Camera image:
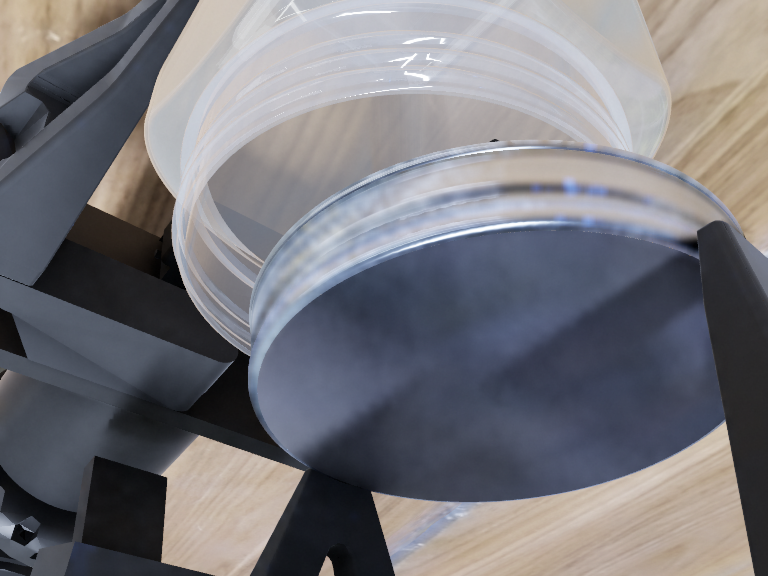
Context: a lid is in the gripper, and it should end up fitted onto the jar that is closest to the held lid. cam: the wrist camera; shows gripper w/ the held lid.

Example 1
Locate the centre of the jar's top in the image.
(408, 275)

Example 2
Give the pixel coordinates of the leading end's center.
(495, 323)

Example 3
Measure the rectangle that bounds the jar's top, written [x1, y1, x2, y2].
[176, 87, 644, 397]

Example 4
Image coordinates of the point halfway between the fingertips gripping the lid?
(498, 379)

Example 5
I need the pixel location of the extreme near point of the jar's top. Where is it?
(382, 86)

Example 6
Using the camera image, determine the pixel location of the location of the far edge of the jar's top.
(424, 397)

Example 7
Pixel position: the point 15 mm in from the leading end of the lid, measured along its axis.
(505, 396)

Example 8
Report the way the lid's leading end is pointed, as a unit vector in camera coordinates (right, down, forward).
[-0.03, -0.78, 0.63]

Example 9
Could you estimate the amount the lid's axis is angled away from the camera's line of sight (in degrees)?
54.5°

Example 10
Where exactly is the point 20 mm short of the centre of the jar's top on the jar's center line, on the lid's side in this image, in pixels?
(411, 372)

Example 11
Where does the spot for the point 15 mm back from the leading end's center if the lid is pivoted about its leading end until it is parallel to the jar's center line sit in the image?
(503, 395)

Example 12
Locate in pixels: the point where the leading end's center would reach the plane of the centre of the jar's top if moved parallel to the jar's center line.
(493, 307)

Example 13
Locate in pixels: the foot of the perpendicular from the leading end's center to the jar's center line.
(408, 291)

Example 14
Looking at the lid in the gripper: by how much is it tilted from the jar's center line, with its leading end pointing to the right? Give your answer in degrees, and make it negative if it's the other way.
-1.4

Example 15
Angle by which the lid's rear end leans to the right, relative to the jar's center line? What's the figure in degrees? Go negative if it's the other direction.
+1.4

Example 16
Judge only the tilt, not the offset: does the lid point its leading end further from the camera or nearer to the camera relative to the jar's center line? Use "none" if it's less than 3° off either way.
none

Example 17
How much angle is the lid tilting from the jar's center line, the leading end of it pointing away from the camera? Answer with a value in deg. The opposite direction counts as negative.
-1.0

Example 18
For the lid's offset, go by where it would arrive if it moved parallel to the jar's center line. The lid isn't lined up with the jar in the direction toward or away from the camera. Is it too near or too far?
Too far

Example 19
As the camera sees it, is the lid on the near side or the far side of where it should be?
the far side

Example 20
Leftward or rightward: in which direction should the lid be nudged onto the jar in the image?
Leftward

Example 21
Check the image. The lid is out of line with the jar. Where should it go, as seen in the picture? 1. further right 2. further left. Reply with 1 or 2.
2
